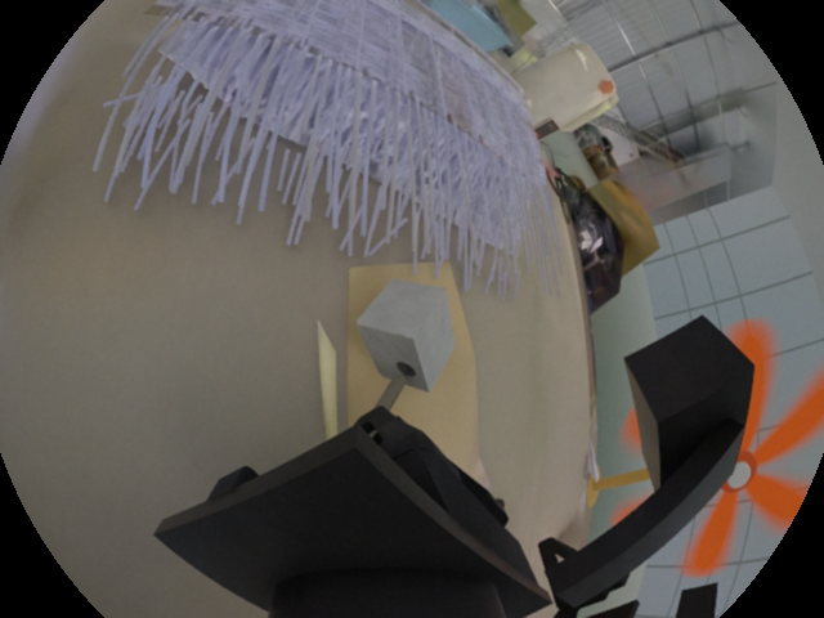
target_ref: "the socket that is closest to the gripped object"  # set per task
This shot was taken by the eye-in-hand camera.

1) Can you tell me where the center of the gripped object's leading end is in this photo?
[400, 378]
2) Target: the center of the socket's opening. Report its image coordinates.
[406, 369]
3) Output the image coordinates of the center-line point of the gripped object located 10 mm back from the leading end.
[392, 391]
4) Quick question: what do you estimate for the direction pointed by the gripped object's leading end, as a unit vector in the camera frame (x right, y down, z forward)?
[0.43, -0.61, 0.66]
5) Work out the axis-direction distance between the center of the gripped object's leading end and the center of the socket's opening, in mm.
3 mm
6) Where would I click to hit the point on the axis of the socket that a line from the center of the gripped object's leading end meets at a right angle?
[403, 373]
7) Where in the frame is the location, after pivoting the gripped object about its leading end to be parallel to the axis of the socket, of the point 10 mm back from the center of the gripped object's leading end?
[392, 392]
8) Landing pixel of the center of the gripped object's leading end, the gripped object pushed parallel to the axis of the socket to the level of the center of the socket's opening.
[403, 373]
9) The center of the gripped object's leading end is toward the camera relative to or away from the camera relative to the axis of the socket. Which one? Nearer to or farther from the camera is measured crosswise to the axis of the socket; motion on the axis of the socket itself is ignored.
Away
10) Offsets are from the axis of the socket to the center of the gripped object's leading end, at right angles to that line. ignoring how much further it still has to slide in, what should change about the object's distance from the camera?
make it closer
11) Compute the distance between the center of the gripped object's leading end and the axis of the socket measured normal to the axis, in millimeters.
7 mm
